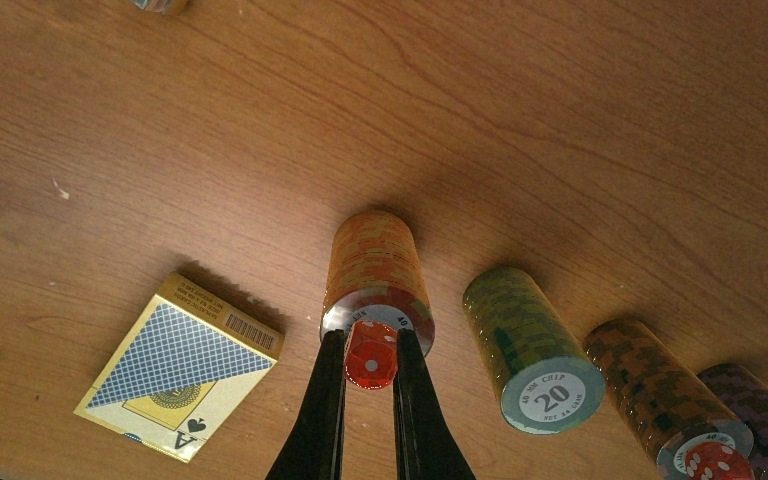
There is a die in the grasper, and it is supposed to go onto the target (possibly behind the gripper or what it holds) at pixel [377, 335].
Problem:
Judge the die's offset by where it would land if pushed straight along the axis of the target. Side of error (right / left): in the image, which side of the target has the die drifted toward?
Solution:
Left

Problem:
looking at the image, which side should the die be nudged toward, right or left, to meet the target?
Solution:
right

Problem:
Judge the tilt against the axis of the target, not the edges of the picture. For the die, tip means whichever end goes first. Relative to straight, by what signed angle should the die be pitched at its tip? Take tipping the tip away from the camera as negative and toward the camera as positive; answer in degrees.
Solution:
+14.7°
